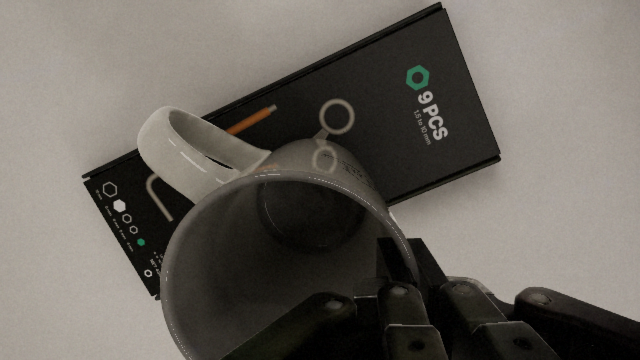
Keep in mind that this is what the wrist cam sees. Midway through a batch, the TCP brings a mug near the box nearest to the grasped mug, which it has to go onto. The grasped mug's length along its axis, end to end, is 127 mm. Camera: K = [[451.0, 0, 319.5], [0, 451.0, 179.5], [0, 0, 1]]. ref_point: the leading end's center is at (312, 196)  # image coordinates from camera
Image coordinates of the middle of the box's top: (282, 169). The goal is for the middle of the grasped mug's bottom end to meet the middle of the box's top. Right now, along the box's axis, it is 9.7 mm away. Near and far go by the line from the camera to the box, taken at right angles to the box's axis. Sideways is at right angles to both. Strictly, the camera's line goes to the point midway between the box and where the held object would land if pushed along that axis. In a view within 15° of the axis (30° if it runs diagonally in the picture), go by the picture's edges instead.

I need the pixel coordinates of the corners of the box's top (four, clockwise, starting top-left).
(80, 182), (446, 6), (502, 154), (151, 298)
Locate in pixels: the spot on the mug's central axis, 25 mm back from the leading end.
(309, 208)
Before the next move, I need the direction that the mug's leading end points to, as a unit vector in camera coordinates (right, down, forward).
[0.04, -0.22, 0.97]
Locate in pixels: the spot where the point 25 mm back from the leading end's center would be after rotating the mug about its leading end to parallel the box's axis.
(308, 210)
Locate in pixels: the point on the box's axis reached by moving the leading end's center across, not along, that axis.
(279, 173)
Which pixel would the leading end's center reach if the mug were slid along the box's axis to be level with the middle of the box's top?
(313, 192)
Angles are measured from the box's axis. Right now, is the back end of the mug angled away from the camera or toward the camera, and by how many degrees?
Toward the camera, 3 degrees
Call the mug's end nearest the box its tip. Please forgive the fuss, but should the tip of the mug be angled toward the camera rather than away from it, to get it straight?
Yes
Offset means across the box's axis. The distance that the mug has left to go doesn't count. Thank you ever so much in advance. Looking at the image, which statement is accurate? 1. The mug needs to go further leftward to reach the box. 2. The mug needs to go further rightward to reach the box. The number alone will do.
1
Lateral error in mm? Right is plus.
23 mm
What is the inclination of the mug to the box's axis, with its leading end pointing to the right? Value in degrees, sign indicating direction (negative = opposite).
-1
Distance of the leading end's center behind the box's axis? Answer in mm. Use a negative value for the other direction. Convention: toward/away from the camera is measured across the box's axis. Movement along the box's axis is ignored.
5
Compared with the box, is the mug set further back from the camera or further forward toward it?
Further back
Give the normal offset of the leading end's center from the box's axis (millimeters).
24 mm
